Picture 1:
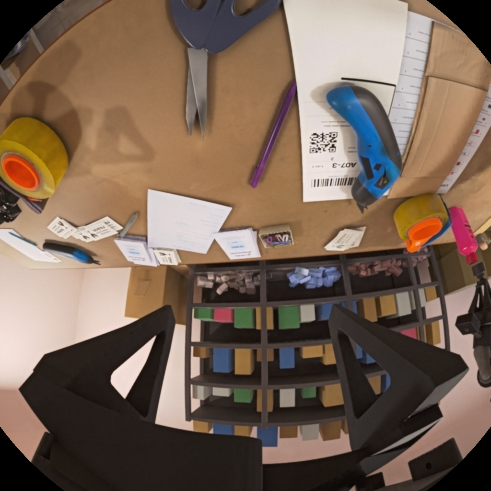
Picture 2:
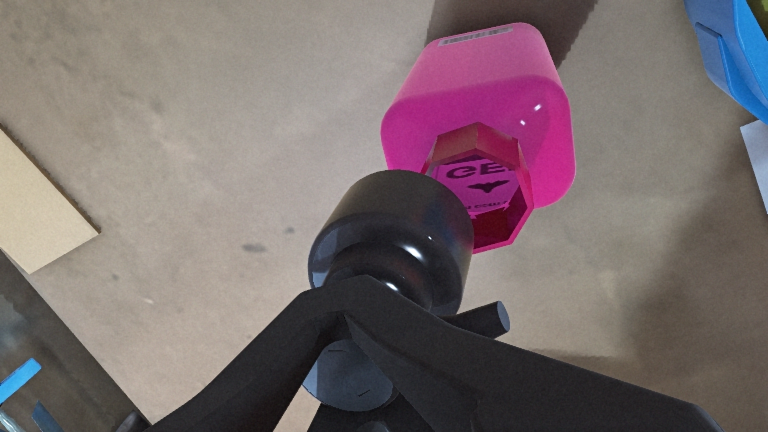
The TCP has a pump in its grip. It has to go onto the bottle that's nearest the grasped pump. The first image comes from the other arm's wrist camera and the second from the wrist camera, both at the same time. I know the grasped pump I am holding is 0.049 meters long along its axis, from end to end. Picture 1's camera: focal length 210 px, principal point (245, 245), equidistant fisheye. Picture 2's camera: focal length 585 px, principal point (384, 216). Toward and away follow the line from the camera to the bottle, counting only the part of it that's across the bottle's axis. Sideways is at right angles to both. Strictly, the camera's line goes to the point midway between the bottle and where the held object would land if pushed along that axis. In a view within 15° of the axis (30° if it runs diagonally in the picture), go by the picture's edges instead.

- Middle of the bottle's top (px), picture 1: (473, 262)
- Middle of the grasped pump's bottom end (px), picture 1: (477, 264)
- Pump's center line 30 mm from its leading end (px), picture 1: (480, 277)
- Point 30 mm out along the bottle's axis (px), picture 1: (476, 275)
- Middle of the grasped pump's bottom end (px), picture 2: (403, 233)
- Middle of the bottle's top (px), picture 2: (472, 204)
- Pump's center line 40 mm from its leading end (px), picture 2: (357, 340)
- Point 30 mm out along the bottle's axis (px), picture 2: (467, 270)
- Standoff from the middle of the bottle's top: 5.6 mm
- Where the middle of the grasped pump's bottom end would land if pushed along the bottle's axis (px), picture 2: (406, 222)
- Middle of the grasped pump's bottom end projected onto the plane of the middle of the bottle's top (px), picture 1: (476, 262)
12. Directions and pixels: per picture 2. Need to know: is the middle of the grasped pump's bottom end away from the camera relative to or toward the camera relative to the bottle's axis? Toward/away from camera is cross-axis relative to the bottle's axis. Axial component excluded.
Away
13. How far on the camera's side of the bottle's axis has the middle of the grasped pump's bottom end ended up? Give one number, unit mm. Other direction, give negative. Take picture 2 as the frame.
-8.6
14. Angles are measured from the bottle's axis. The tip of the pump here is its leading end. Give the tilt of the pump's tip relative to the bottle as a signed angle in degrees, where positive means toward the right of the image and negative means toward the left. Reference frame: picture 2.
+4°
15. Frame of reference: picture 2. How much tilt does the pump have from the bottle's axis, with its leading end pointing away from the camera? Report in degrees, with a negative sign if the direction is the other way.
-3
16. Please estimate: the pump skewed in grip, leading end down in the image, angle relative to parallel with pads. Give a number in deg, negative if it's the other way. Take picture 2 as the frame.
-1
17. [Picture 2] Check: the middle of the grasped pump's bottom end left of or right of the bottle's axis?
Left
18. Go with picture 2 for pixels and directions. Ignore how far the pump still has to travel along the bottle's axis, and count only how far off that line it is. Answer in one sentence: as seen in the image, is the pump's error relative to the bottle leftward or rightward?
Its error is leftward.
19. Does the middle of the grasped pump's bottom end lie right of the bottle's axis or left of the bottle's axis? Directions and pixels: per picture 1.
Right
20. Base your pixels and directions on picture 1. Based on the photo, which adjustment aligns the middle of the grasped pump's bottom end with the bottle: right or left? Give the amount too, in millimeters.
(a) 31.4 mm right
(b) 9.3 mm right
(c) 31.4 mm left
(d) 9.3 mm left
d
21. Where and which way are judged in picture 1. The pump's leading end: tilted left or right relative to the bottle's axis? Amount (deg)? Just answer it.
Left, 3°
